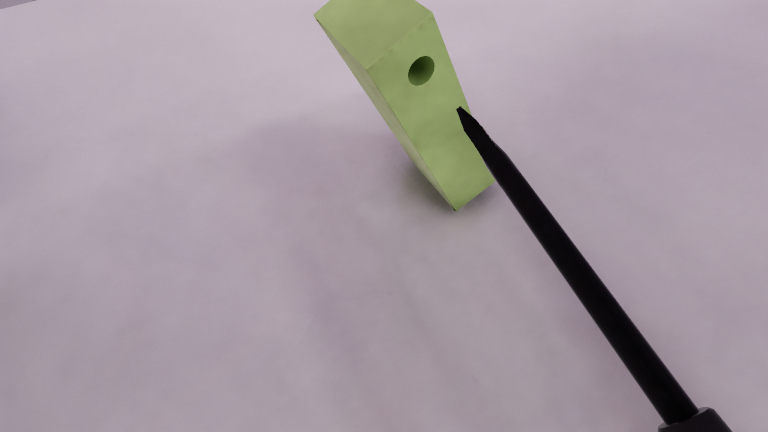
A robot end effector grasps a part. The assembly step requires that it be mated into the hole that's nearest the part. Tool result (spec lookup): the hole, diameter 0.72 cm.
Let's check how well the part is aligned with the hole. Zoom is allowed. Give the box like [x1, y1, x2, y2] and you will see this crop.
[350, 0, 550, 200]
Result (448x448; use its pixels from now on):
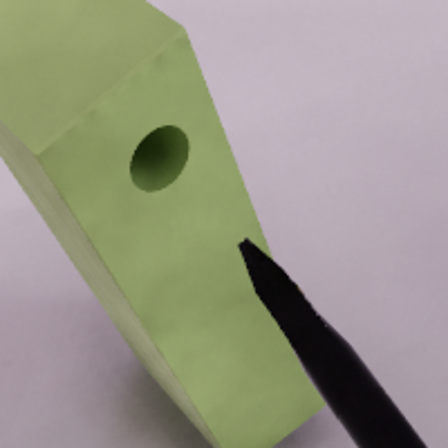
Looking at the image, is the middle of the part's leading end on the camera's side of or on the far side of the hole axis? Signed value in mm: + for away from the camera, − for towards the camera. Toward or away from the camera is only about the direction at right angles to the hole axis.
4.1
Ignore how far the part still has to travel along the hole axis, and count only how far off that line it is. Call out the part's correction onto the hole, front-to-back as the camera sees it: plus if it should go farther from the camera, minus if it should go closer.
-4.1 mm
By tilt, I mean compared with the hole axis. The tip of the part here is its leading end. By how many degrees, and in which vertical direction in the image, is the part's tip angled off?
9° up
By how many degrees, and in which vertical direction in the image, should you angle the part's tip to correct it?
9° down
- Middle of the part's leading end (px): (244, 243)
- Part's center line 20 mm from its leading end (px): (350, 390)
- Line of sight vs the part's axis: 52 degrees
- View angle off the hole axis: 43 degrees
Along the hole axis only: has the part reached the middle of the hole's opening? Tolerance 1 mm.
No
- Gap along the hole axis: 12.6 mm
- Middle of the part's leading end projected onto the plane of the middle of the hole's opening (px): (177, 184)
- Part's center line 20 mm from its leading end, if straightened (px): (377, 362)
